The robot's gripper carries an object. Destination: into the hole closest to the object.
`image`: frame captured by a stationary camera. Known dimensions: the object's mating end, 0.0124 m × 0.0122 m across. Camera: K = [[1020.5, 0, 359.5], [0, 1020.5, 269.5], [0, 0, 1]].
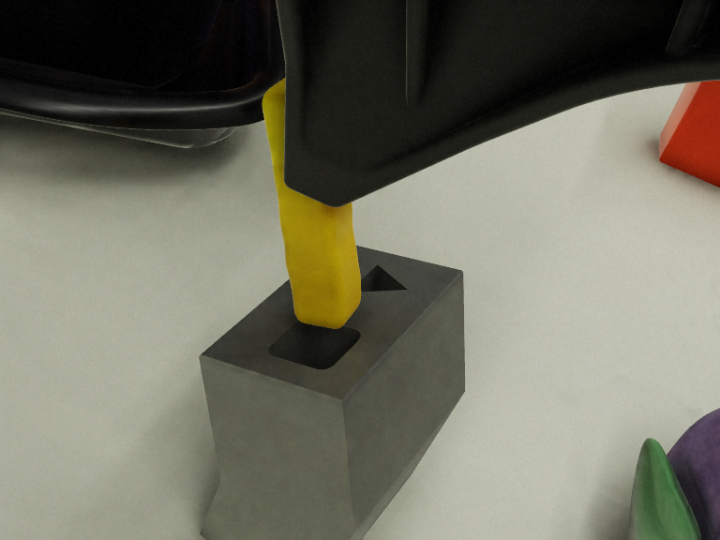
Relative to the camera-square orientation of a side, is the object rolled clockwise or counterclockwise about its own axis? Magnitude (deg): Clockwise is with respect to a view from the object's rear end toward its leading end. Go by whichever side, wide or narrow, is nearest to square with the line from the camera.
clockwise, 29°
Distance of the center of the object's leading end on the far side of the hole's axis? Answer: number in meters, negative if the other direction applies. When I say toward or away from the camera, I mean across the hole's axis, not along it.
0.006
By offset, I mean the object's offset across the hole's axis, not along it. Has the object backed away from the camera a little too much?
Yes
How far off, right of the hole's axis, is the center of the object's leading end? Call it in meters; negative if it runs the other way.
0.004
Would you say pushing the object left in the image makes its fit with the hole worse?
No
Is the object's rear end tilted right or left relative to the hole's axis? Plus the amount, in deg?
left, 1°
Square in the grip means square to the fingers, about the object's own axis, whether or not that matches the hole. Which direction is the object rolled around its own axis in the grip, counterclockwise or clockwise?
counterclockwise
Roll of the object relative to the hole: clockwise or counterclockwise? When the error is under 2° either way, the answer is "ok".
counterclockwise
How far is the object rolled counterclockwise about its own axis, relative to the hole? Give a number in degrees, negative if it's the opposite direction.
7
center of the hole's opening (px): [314, 342]
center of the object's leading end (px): [329, 316]
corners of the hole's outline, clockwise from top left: [262, 352], [303, 315], [366, 332], [326, 372]
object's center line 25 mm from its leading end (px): [316, 214]
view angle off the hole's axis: 55°
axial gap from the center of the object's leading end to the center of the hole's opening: 0.002 m
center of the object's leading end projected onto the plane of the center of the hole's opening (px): [329, 324]
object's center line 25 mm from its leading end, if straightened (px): [319, 213]
